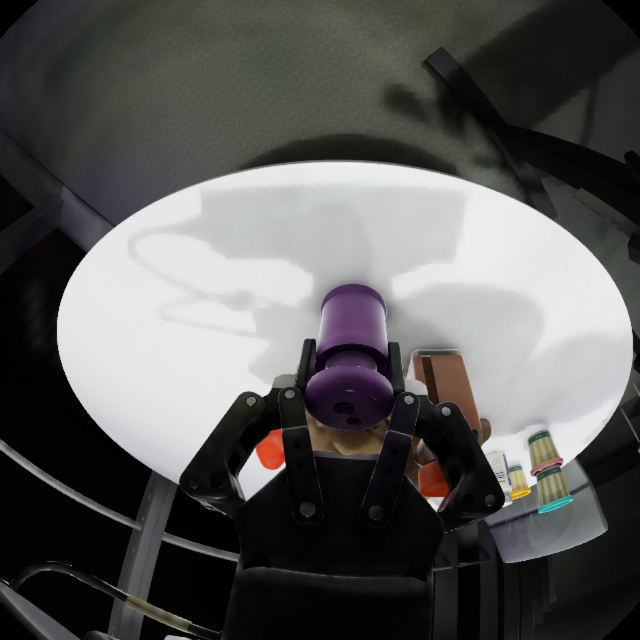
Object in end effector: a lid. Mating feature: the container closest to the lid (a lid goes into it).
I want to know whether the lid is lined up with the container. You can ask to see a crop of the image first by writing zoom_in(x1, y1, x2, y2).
zoom_in(290, 320, 410, 440)
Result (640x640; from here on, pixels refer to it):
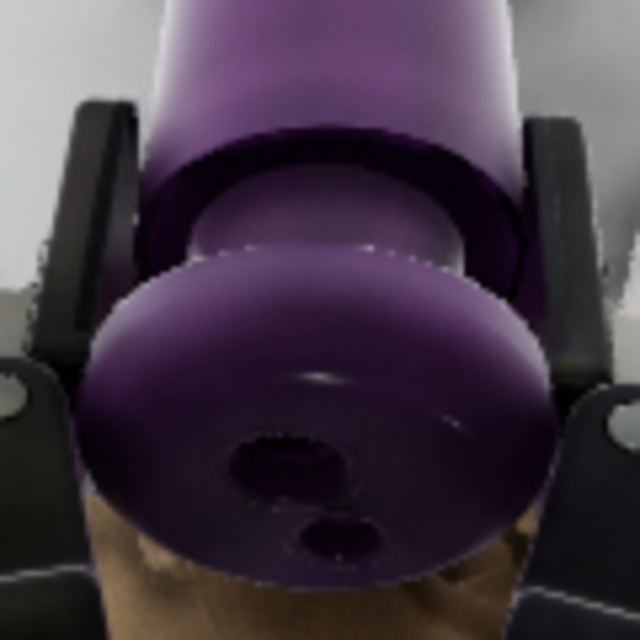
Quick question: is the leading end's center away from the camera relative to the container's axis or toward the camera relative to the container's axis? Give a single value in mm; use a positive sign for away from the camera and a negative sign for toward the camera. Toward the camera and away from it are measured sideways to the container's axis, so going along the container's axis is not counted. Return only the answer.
-1.9
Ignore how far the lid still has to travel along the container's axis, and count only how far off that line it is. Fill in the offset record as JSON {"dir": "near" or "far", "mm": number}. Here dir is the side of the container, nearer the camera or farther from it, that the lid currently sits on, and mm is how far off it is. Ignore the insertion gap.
{"dir": "near", "mm": 1.9}
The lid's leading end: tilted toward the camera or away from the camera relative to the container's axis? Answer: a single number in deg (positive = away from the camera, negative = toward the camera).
2
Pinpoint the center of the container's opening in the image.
(330, 263)
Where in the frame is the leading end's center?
(326, 260)
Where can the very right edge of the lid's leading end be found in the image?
(463, 265)
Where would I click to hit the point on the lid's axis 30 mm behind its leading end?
(310, 500)
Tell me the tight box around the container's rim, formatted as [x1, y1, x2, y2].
[148, 136, 515, 370]
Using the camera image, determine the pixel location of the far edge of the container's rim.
(327, 370)
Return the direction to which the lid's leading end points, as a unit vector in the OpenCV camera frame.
[0.12, -0.63, 0.77]
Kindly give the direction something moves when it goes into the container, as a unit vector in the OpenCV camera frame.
[0.10, -0.66, 0.75]
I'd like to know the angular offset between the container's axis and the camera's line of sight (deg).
51 deg
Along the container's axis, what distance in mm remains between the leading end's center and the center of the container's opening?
1.1 mm
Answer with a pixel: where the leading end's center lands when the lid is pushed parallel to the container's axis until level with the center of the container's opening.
(326, 252)
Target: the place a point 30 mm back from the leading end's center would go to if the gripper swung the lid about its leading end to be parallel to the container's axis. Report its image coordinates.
(317, 505)
